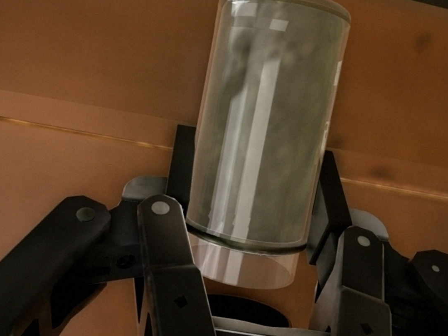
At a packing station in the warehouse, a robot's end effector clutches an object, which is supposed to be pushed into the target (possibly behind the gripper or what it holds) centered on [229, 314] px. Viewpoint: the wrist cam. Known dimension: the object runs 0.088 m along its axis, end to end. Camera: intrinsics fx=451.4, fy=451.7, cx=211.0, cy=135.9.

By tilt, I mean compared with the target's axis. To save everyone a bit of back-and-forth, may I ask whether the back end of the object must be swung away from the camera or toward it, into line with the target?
Away
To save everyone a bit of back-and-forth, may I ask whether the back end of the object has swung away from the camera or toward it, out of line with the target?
Toward
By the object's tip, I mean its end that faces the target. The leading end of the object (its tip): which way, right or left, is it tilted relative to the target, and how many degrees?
Left, 4°
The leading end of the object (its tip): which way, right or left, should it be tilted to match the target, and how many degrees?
Right, 4°
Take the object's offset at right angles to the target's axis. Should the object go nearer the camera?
No
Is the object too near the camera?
Yes
